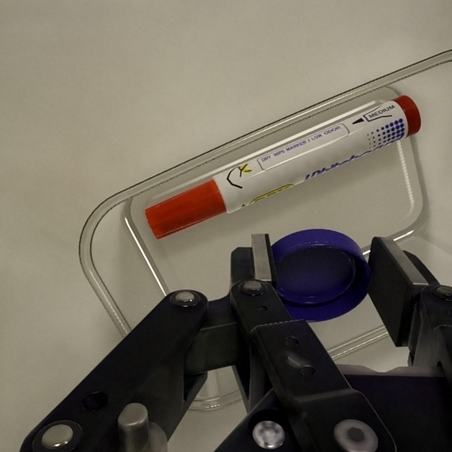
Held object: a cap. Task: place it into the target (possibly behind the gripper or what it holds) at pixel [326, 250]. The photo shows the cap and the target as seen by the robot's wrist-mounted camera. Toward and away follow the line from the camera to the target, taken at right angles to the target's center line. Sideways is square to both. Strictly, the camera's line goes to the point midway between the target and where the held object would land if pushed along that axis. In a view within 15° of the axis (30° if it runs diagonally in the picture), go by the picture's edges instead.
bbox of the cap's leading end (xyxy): [259, 228, 364, 303]
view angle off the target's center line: 33°
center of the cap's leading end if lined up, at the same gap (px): [333, 257]
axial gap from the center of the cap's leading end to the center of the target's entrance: 7.6 mm

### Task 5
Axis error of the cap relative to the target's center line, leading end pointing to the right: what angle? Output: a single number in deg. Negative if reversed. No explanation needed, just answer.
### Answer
19

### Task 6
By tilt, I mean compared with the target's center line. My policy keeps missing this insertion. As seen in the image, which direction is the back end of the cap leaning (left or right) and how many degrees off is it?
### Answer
Left, 19 degrees
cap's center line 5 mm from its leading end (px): [313, 278]

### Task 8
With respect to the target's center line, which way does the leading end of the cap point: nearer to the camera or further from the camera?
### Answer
nearer
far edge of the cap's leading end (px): [338, 296]

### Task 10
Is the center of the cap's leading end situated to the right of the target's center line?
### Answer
no

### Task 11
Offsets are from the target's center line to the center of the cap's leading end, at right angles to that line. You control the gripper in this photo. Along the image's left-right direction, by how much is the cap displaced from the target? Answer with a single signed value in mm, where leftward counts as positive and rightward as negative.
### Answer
+9.3 mm
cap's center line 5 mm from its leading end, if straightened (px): [315, 274]
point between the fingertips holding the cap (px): [316, 258]
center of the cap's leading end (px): [311, 268]
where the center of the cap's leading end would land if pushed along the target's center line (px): [304, 260]
